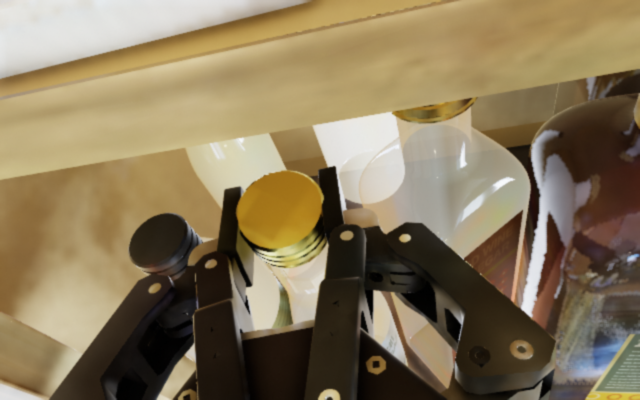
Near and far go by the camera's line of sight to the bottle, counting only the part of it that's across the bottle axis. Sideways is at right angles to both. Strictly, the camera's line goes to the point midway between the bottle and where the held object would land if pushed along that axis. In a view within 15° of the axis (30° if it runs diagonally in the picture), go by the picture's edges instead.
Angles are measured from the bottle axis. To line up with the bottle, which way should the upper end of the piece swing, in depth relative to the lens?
Away from the lens
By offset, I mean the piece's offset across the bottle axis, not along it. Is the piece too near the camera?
Yes
